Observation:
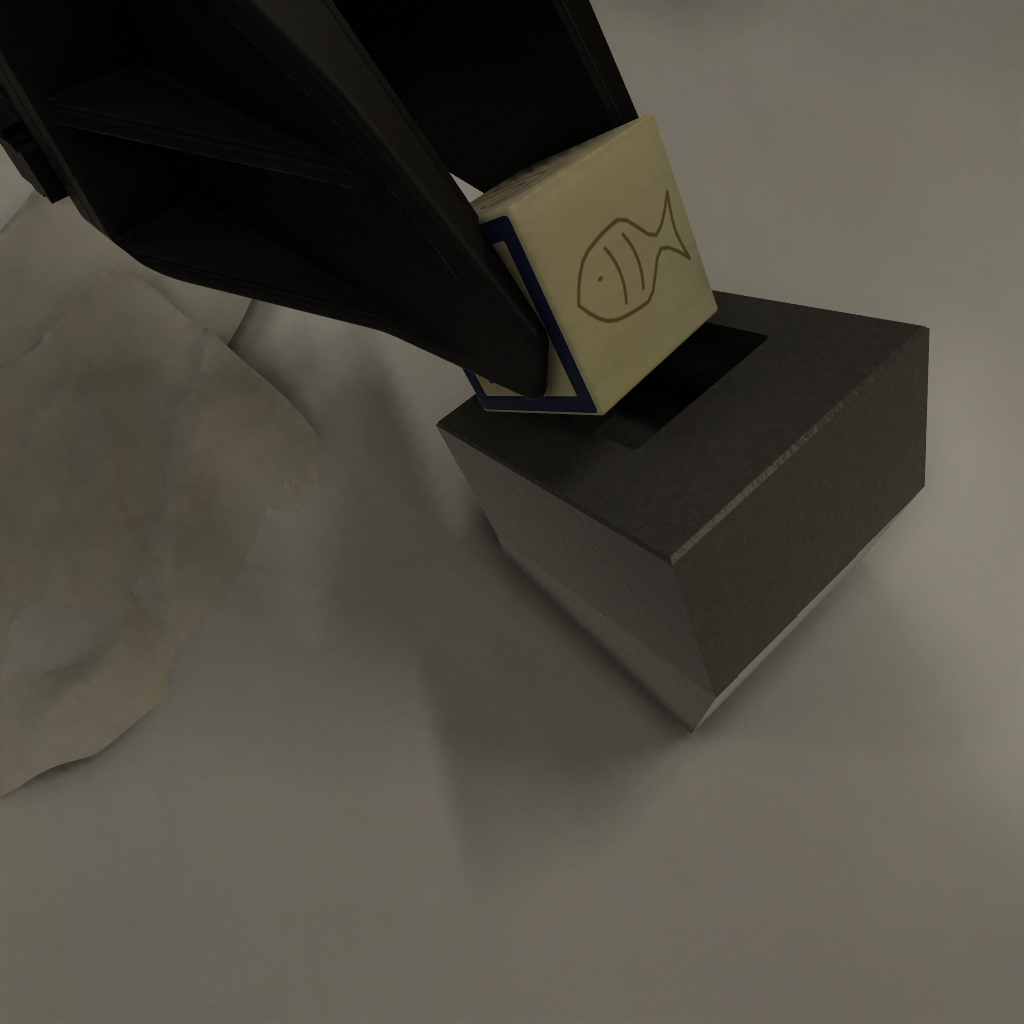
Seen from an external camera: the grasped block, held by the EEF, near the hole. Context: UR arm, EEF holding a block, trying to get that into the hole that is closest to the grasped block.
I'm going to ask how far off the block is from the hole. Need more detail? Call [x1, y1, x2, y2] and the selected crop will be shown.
[390, 130, 930, 670]
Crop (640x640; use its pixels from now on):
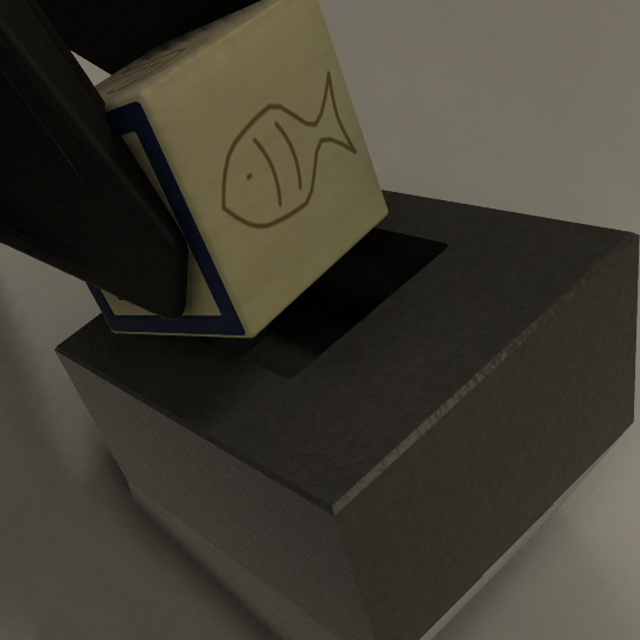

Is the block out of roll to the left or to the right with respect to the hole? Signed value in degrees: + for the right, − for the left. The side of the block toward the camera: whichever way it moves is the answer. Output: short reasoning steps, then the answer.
Across its leading end, its midline runs from (174, 338) to (307, 223)
Matched to the hole, that would run from (164, 337) to (318, 222)
So it's rolled about 9° to the right
Answer: 9

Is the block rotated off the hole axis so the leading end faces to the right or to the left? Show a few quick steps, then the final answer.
Leading end at (244, 277)
20 mm back along its center line: (182, 138)
If it were straight, that would be at (197, 140)
The difference has a component of 14.5 px to the left
At about 8.29 px/mm, that's 14.5 / 8.29 = 1.7 mm
Its back end leans asin(1.7 / 20) = 5° that way, so its leading end points to the right
Answer: right

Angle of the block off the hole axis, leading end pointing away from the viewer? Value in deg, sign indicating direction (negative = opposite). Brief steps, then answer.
If it were straight, the block would be seen about 60° from end-on
It's seen about 70° from end-on
Its back end leans 70 - 60 = 10° away from the viewer, so its leading end points toward the viewer
Answer: -10

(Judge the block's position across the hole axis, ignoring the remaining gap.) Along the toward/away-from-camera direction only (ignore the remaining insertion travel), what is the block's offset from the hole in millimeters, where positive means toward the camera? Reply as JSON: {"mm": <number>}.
{"mm": 5.9}

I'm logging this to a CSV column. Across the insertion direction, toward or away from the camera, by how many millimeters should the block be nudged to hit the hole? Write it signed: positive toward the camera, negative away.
-5.9
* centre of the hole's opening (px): (291, 283)
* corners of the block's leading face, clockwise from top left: (111, 335), (238, 231), (392, 213), (252, 341)
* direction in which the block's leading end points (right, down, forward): [0.44, 0.77, 0.46]
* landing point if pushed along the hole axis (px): (258, 318)
